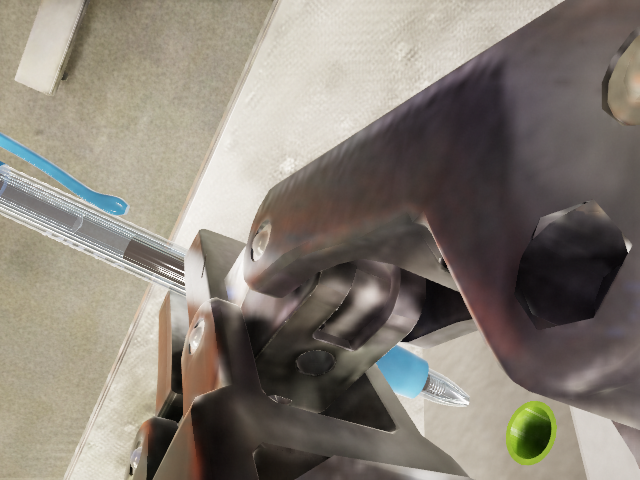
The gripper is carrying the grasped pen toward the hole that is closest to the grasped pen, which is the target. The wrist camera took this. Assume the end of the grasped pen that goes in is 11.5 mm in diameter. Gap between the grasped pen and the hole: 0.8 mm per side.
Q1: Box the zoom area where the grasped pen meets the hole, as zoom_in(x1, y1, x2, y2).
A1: zoom_in(270, 160, 590, 480)
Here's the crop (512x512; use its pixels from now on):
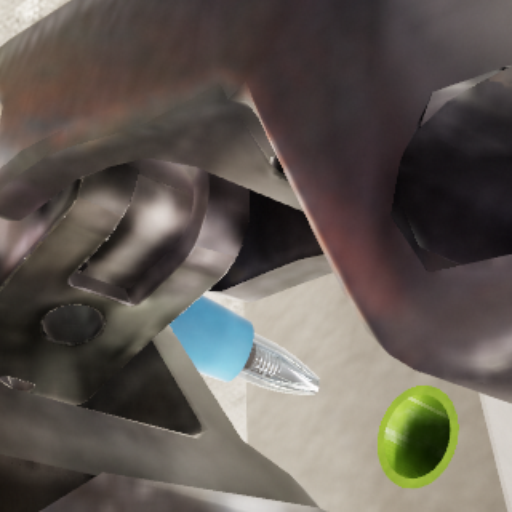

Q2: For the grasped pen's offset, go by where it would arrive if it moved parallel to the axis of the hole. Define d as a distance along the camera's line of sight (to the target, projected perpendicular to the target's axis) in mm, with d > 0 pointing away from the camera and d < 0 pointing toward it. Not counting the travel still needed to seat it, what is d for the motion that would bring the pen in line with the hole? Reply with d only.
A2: 2

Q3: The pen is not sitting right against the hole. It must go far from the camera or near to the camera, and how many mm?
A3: Far from the camera, by 2 mm.

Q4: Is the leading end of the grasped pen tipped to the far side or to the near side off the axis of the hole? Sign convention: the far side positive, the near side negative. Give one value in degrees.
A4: -9
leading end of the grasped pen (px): (314,386)
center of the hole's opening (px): (416,435)
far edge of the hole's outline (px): (388,422)
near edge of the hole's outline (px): (446,450)
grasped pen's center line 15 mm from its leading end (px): (226,345)
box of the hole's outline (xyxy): [384, 394, 450, 478]
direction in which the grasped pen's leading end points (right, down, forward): [0.89, 0.43, 0.15]
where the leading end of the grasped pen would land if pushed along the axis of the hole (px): (423,439)
